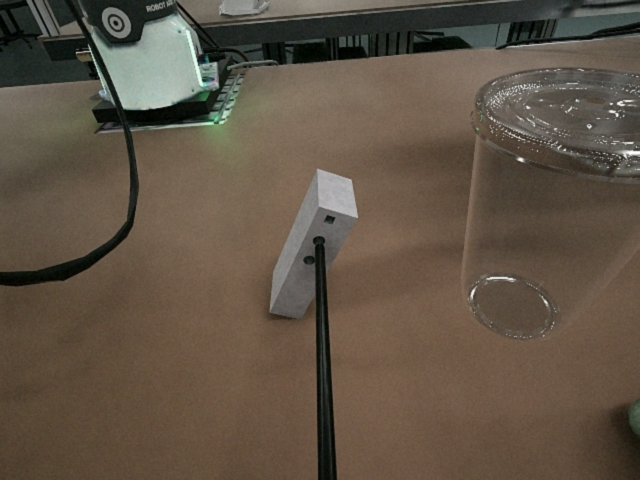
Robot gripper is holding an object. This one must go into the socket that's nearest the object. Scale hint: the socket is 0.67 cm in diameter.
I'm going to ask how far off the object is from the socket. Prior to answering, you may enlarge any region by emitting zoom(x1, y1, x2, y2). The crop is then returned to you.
zoom(260, 210, 360, 310)
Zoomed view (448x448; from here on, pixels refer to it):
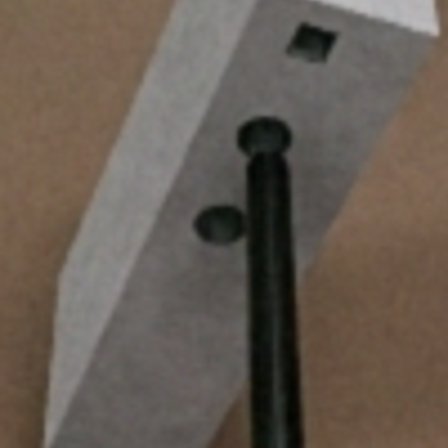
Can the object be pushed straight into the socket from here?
No. Tilt the object's rear end 8° away from the viewer, pivoting on its leading end. Shift the object 4 mm toward the viewer. Then guide it straight in.
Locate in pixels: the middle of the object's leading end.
(267, 169)
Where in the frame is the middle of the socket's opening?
(264, 138)
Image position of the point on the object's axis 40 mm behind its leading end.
(274, 368)
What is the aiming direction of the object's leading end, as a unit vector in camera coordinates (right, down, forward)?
[-0.02, -0.53, 0.85]
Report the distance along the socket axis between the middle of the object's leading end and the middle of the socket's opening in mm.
2 mm
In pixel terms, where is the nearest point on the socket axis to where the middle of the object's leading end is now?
(264, 148)
